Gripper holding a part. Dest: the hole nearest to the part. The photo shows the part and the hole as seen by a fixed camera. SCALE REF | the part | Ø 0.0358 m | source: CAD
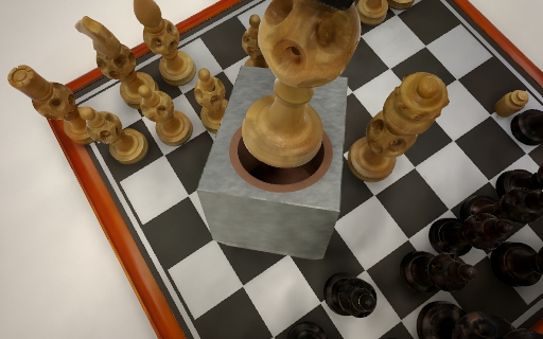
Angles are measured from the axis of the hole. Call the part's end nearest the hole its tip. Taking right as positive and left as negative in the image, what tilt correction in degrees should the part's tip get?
8°

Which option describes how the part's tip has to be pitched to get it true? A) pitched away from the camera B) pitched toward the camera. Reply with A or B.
B
